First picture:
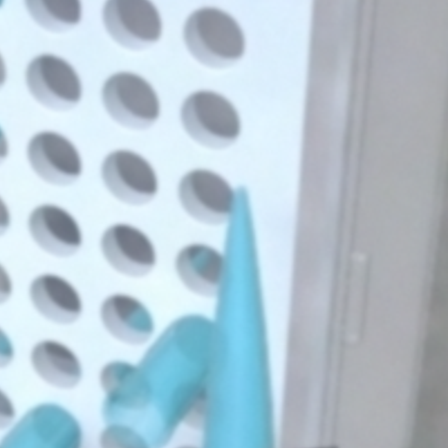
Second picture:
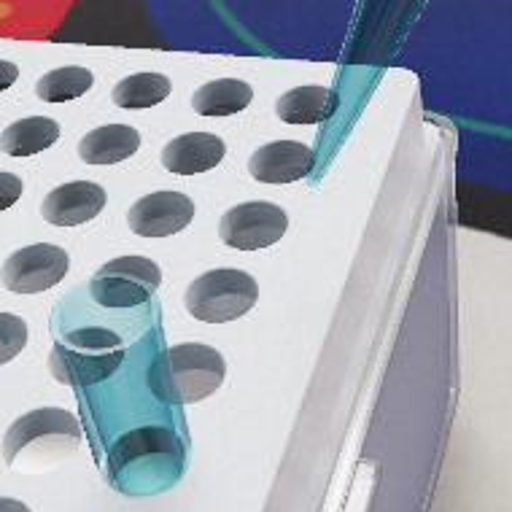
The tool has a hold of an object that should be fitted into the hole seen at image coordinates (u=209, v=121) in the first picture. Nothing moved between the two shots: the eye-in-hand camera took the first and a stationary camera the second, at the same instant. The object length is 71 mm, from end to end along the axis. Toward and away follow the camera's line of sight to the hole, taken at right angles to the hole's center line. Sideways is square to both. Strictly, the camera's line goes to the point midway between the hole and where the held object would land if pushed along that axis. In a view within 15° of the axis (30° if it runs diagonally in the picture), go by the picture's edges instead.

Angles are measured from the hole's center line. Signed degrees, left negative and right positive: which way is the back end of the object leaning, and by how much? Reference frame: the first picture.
+21°
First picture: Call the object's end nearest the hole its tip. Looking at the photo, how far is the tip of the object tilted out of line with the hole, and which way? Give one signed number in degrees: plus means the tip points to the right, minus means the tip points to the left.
-21°
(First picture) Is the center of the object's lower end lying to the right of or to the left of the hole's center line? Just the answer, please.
right
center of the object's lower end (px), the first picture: [240, 190]
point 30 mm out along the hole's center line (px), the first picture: [94, 235]
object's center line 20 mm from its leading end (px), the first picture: [239, 294]
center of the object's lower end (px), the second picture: [310, 182]
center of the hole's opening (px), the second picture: [252, 224]
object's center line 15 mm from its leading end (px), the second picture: [355, 81]
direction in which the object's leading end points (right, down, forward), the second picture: [-0.19, 0.62, 0.76]
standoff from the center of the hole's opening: 9 mm
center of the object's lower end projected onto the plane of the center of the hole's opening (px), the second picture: [319, 251]
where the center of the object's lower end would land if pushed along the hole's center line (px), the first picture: [271, 156]
